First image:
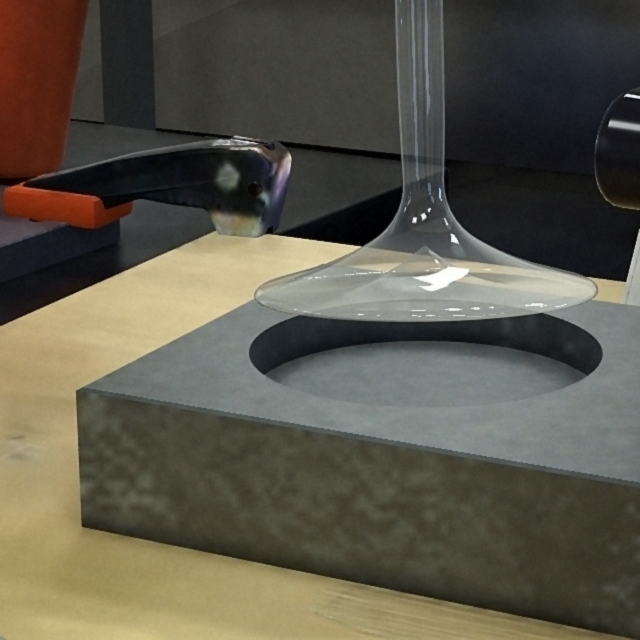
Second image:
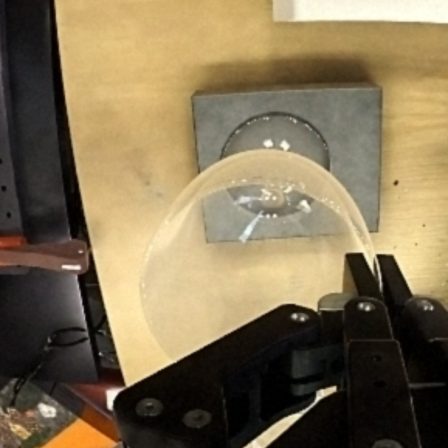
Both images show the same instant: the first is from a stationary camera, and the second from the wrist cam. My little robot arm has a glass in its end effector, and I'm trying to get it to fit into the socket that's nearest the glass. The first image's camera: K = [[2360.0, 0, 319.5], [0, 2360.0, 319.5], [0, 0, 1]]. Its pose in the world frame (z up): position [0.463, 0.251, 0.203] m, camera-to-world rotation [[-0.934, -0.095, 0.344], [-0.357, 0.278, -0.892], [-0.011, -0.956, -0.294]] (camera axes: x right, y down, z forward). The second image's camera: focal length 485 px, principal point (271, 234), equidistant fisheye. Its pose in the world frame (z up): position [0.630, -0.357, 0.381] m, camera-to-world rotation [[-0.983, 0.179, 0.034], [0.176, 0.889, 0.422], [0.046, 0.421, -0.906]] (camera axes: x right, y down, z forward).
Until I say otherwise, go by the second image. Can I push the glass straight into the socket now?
Not yet. Tilt the glass's tail end 4° right and 7° farther from the camera, pivoting on its leading end. Then guide it straight in.
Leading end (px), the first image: (425, 295)
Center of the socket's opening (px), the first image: (425, 349)
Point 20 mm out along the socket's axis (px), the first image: (425, 267)
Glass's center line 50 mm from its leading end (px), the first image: (421, 80)
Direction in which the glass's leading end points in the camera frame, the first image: [0.03, 0.99, 0.16]
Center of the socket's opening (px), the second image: (275, 166)
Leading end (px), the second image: (276, 170)
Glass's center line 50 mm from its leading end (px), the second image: (274, 186)
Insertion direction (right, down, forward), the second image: [-0.05, -0.42, 0.91]
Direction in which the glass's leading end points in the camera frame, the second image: [0.04, -0.32, 0.95]
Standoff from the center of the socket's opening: 13.1 mm
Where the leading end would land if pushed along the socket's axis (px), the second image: (275, 165)
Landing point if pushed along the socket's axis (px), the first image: (425, 349)
